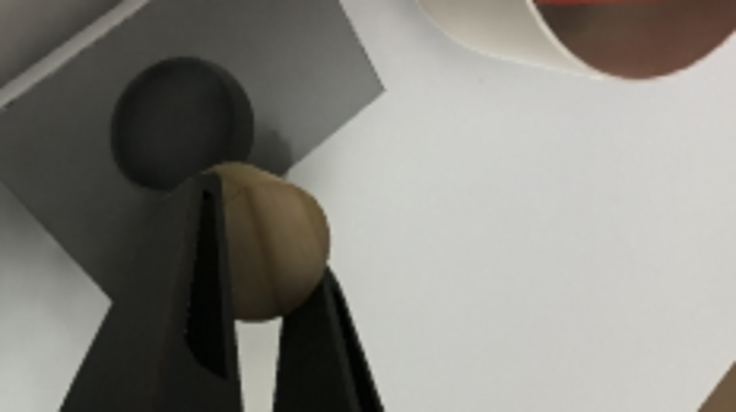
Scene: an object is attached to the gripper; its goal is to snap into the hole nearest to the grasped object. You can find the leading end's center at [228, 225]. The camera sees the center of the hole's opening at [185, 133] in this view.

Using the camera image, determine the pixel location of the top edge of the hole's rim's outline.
[183, 56]

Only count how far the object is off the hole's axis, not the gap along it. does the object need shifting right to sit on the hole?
no

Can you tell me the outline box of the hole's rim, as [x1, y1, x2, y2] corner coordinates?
[110, 57, 254, 204]

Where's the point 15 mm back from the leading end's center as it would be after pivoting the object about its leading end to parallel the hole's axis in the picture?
[253, 246]

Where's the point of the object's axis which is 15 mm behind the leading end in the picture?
[255, 244]

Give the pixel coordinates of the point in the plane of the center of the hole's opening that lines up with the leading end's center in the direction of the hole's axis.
[227, 223]

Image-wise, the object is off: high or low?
Low

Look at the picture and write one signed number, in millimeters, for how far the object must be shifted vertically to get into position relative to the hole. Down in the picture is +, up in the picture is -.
-23 mm

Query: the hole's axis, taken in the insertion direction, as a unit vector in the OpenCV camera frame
[-0.38, -0.24, 0.90]

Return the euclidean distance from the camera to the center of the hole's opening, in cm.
13.7 cm

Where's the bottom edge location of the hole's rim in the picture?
[187, 204]
